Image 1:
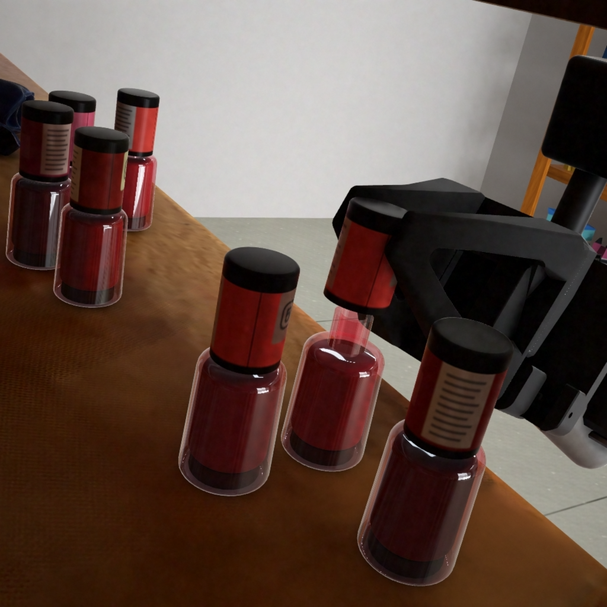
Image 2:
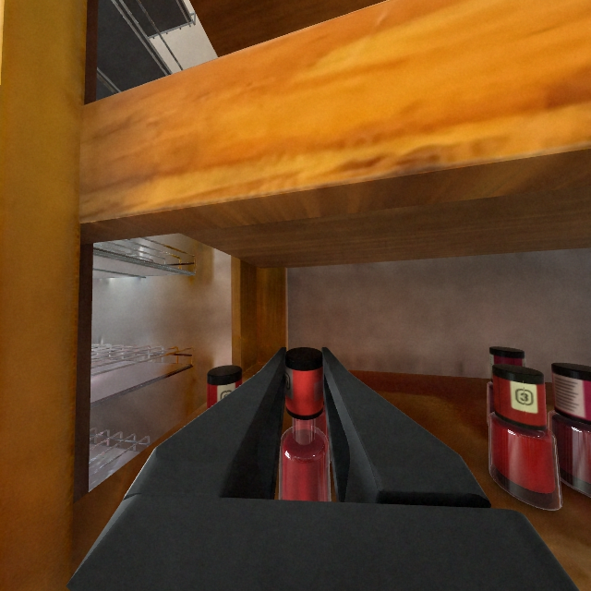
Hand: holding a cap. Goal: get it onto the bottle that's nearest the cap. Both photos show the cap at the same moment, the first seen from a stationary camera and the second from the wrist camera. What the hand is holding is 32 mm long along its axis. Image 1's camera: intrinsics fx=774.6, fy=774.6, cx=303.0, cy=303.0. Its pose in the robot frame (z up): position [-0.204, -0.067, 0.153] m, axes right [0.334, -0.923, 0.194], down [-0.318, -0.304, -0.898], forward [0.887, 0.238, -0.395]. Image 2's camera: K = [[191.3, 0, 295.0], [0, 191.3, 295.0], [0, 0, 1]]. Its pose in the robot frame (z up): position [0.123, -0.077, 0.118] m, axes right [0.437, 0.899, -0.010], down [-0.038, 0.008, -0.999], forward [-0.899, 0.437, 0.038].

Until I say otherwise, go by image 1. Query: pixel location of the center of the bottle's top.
(354, 313)
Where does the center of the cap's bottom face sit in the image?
(355, 301)
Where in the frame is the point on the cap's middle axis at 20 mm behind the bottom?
(373, 243)
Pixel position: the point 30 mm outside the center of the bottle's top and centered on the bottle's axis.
(375, 227)
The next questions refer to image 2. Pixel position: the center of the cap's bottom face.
(304, 406)
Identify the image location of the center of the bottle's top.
(303, 415)
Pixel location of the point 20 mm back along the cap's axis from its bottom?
(304, 373)
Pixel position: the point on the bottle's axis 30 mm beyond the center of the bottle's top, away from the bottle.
(303, 362)
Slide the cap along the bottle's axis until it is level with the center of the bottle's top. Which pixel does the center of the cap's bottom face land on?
(304, 414)
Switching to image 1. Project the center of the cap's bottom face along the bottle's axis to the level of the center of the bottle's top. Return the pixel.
(352, 313)
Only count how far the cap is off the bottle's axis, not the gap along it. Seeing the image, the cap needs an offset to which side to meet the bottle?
The right
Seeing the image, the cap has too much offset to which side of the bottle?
The left
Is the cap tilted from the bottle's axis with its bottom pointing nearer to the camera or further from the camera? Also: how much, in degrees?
4.3 deg nearer
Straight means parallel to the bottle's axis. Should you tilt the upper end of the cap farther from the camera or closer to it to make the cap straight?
closer
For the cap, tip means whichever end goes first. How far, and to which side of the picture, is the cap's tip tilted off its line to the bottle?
3.5° to the left
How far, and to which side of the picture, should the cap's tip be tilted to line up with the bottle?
3.5° to the right
